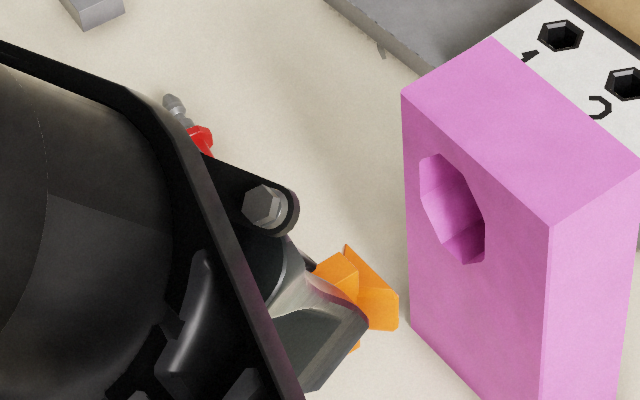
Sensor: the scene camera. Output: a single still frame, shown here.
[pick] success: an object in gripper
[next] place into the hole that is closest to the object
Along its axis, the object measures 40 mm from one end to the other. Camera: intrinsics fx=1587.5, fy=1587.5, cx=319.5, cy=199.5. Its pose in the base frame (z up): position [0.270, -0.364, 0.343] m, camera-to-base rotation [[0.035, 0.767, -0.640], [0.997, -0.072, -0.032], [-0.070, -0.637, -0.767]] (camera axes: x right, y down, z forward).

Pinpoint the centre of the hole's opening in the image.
x=451, y=210
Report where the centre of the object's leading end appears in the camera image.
x=373, y=285
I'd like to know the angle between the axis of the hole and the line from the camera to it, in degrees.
67°
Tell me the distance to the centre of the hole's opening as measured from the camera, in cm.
35.8 cm
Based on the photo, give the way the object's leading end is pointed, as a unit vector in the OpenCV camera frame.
[0.80, -0.47, 0.37]
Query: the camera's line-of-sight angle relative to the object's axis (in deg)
68°
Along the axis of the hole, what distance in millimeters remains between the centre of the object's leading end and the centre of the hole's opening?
22.8 mm
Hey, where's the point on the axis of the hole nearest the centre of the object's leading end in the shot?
x=371, y=262
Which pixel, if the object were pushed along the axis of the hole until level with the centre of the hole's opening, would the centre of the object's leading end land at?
x=452, y=234
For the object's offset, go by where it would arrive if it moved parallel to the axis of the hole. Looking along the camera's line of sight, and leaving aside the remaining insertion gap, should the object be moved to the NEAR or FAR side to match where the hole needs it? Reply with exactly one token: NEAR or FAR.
NEAR
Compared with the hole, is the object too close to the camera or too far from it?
Too far
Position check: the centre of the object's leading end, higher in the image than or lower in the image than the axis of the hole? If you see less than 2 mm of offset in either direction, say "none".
Lower
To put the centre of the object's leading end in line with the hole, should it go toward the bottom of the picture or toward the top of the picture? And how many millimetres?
Up, 4.6 mm
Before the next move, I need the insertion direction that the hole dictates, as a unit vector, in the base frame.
[-0.56, 0.83, 0.00]
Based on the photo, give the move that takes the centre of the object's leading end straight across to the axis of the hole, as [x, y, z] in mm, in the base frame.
[-0.1, -0.1, 8.5]
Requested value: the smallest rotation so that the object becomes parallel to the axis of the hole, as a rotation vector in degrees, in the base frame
[2, 1, -1]
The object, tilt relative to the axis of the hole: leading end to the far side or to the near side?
Far side
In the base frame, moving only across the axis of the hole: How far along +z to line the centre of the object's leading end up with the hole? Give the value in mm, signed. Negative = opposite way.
8.5
